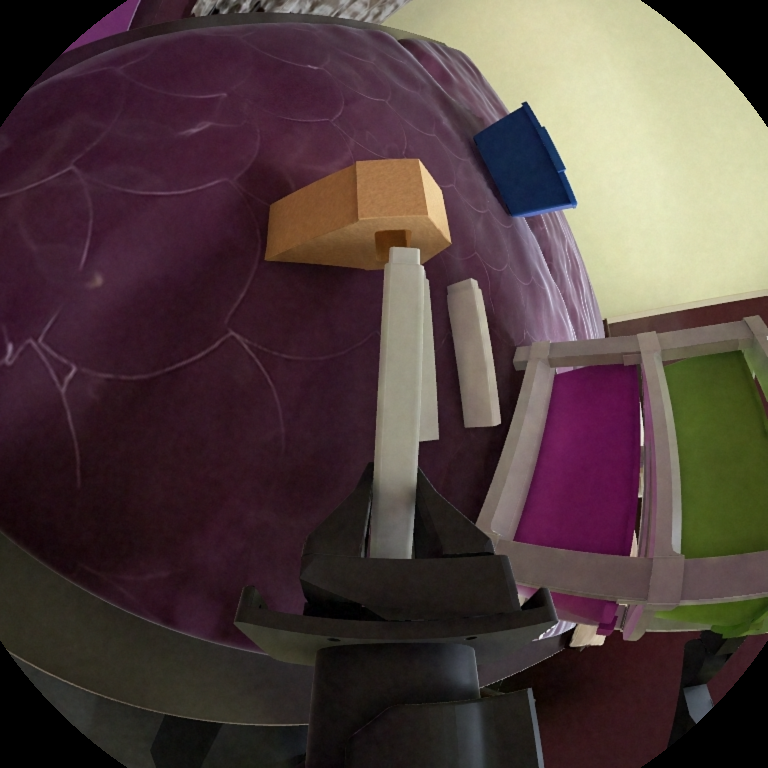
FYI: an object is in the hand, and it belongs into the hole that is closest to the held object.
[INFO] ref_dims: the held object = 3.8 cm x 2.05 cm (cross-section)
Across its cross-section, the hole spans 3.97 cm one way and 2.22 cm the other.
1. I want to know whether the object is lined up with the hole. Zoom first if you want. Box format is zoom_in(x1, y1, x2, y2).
zoom_in(170, 150, 610, 590)
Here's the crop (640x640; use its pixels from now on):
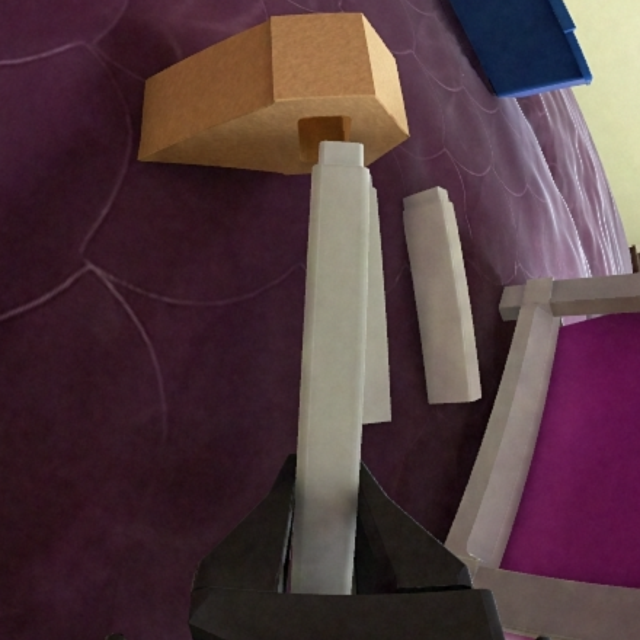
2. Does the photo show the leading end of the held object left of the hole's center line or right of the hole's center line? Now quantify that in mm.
Right, 5 mm
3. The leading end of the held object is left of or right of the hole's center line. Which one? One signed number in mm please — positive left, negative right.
-5
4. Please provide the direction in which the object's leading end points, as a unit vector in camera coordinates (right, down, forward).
[0.05, -0.99, 0.11]
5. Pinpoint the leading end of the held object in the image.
(338, 163)
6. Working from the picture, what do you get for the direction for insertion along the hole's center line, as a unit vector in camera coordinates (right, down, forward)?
[-0.07, -0.99, 0.10]
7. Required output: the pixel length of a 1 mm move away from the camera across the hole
1.1
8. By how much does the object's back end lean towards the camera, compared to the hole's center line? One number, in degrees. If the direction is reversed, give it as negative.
1
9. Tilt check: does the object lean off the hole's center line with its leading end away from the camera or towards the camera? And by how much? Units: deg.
Away, 1°
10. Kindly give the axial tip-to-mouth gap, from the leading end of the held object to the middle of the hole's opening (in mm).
19 mm
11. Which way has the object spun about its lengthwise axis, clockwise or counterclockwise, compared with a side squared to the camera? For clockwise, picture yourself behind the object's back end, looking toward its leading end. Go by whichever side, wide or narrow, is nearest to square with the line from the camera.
Clockwise
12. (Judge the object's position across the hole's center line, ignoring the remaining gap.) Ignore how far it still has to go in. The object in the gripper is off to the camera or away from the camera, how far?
To the camera, 14 mm.
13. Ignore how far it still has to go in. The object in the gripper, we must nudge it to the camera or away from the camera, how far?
Away from the camera, 14 mm.
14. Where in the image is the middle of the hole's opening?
(323, 140)
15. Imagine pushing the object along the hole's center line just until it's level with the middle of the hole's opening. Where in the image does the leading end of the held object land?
(334, 123)
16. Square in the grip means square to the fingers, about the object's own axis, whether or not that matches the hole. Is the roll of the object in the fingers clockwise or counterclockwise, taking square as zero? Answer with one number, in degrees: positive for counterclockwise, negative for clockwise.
1
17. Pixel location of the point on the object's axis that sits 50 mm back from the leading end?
(334, 283)
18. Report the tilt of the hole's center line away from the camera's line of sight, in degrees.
60°
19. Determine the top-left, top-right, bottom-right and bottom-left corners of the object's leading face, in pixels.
(319, 140), (364, 143), (354, 182), (317, 180)
